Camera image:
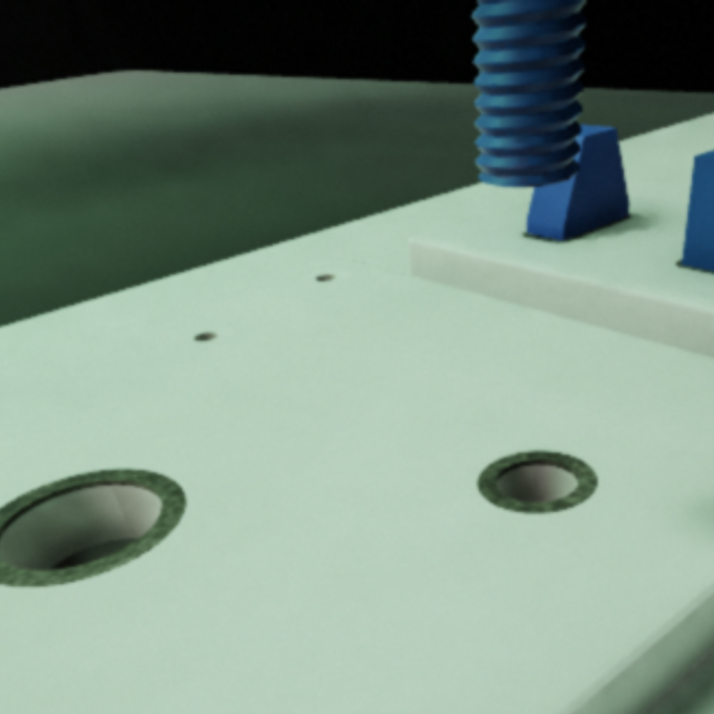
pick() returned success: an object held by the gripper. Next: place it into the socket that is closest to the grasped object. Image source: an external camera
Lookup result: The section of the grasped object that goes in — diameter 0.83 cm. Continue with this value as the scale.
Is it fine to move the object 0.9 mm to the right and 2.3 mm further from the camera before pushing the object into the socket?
Yes. It's already straight, so go ahead.
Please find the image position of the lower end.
[527, 174]
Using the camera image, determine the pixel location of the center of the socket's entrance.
[537, 480]
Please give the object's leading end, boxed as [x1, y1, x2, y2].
[476, 162, 579, 188]
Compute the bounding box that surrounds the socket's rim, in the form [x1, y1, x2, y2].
[496, 459, 578, 502]
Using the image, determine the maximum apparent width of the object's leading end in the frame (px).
103 px
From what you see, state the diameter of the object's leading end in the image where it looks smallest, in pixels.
25 px
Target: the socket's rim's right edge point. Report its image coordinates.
[579, 479]
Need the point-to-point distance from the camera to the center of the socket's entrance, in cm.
8.4 cm
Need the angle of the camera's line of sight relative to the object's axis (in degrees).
77.8 degrees
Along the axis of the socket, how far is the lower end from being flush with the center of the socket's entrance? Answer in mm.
29.1 mm
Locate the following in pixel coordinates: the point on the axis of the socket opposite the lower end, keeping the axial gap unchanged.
[538, 167]
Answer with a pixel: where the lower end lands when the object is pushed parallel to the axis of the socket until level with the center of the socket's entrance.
[528, 491]
